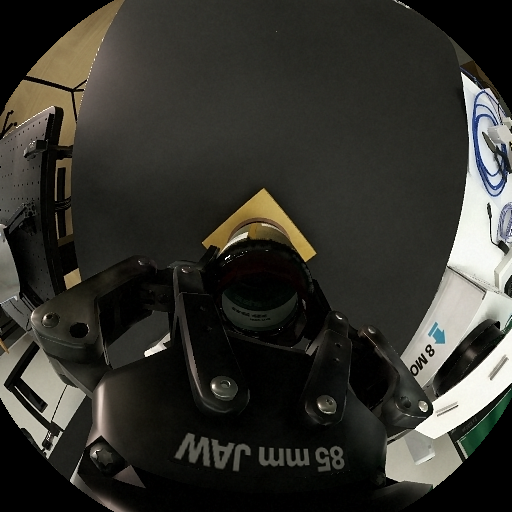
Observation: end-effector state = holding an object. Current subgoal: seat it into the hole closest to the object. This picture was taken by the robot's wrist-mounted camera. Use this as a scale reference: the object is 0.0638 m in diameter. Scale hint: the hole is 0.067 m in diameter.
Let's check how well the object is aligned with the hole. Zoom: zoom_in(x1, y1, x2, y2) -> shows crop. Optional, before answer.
zoom_in(150, 160, 390, 400)
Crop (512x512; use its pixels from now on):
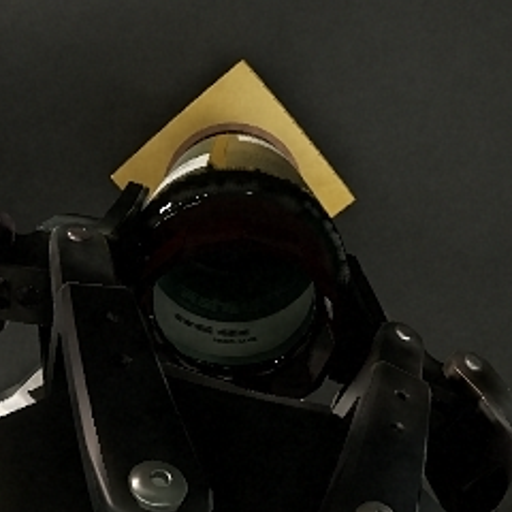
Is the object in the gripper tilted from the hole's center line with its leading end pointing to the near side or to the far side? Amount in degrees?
Far side, 4.0°
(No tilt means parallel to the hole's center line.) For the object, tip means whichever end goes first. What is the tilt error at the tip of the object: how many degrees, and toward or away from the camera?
4.0° away from the camera
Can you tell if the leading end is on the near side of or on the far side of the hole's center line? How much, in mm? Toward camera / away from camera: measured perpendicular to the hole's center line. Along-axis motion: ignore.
Near side, 5.8 mm
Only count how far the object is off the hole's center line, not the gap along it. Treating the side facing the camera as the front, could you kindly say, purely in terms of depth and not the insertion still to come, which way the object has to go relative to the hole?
Toward the back
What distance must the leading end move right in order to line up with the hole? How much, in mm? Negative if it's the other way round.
-0.9
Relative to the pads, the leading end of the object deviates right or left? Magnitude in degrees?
Right, 0.2°
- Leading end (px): (233, 201)
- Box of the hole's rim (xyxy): [171, 130, 294, 248]
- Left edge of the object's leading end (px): (168, 195)
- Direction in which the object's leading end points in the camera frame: [0.02, -0.27, 0.96]
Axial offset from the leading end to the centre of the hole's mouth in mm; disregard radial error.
Can't tell exactly at this size: about 26 to 50 mm. A closer look would settle it.
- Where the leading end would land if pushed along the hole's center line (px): (235, 181)
